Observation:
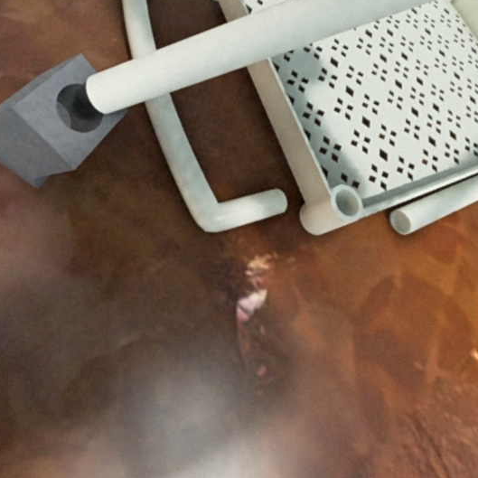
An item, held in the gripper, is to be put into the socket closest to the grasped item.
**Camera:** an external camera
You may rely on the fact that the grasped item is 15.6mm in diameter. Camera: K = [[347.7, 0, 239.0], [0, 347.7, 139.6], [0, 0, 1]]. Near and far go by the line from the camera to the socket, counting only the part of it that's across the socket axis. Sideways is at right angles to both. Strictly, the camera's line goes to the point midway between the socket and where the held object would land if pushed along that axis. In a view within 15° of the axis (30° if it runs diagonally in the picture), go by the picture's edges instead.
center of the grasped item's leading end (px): (100, 94)
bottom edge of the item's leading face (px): (108, 113)
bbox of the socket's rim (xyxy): [56, 83, 103, 132]
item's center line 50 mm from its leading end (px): (216, 52)
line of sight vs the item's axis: 56.4 degrees
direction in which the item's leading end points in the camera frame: [-0.93, 0.27, 0.26]
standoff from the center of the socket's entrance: 5.4 mm
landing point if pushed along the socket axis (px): (92, 97)
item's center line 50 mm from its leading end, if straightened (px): (195, 57)
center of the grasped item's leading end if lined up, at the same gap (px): (89, 105)
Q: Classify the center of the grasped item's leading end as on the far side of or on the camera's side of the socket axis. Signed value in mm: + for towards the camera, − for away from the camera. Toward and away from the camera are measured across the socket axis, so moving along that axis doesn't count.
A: -6.6
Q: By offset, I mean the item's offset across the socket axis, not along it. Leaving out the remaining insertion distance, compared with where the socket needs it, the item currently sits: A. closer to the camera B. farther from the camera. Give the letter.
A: B
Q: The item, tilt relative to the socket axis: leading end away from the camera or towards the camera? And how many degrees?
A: towards, 19.0 degrees
